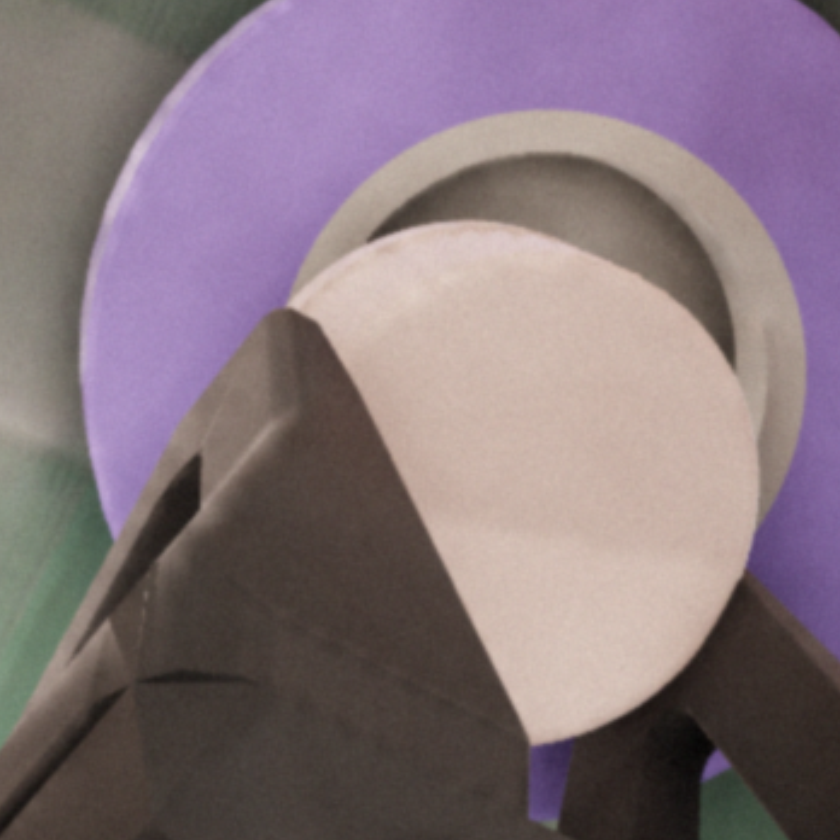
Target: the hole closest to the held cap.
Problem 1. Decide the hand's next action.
Swing the held cap's rear end 8.8 degrees left and 2.2 degrees up in the image, pivoting on its leading end. Shift the held cap 10 mm right and 4 mm up in the image. Then slide it straight in.
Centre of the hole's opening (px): (544, 384)
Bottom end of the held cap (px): (459, 464)
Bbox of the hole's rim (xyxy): [315, 151, 766, 609]
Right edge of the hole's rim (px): (767, 380)
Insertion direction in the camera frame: [-0.15, -0.18, 0.97]
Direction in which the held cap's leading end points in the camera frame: [-0.30, -0.22, 0.93]
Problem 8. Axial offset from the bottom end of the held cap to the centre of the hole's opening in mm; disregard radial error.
Unclear when looking along the axis: roughly 3 to 26 mm. A side view would settle it.
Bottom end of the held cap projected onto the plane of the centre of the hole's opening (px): (428, 435)
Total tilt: 9.1 degrees
